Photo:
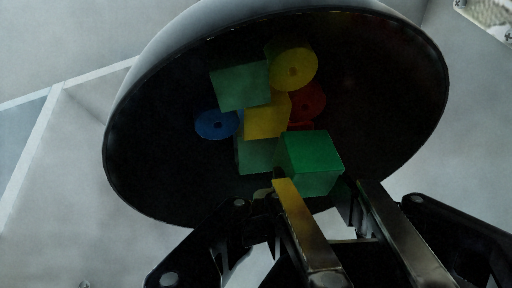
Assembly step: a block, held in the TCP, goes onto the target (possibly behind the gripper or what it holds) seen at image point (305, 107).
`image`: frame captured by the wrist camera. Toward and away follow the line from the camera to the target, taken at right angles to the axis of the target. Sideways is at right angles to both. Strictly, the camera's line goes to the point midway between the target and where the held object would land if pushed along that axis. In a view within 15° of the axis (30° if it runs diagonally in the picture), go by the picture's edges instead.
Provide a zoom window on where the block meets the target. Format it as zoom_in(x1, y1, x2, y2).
zoom_in(210, 60, 370, 220)
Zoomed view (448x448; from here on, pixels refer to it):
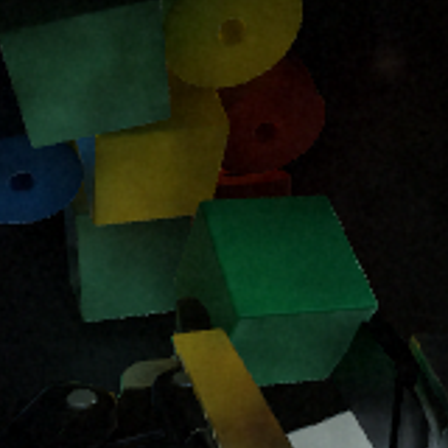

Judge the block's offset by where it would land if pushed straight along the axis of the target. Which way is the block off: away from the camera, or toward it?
away

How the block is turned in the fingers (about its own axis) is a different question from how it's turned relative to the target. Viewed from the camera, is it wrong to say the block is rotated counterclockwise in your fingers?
Yes

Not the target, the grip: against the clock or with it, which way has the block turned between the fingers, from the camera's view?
with

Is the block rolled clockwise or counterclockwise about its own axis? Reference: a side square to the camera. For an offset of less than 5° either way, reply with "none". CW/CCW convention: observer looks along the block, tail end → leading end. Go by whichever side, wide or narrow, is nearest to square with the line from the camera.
clockwise
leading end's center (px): (246, 239)
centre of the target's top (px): (266, 133)
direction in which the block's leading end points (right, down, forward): [-0.18, -0.77, 0.61]
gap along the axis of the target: 26.9 mm
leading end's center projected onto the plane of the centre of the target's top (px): (217, 160)
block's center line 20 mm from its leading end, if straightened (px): (272, 308)
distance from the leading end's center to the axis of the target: 14.8 mm
